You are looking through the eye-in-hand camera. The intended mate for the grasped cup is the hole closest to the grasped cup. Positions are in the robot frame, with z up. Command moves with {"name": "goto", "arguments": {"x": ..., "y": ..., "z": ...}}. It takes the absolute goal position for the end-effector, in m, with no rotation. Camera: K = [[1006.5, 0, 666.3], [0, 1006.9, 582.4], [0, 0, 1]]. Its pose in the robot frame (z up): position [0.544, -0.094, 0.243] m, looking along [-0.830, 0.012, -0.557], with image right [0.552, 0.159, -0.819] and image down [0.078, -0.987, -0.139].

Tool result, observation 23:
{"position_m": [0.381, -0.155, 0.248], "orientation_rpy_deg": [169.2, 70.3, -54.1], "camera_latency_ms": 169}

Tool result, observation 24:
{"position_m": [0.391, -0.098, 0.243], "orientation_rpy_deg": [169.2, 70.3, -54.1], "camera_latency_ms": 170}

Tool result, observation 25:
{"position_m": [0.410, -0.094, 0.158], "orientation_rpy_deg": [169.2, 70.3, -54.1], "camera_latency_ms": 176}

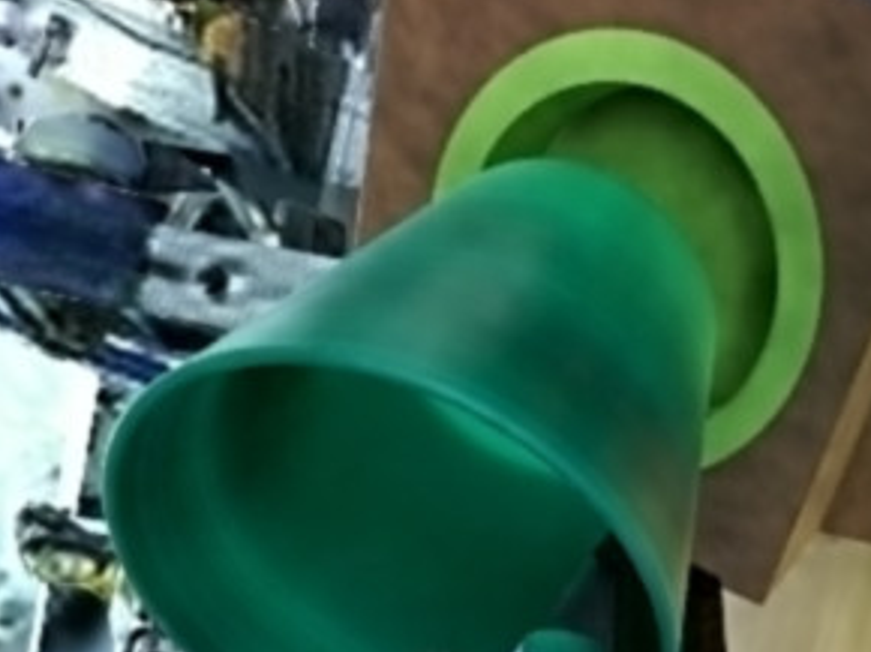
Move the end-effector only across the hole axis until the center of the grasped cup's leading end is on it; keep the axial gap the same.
{"name": "goto", "arguments": {"x": 0.414, "y": -0.090, "z": 0.158}}
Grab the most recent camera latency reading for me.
176 ms
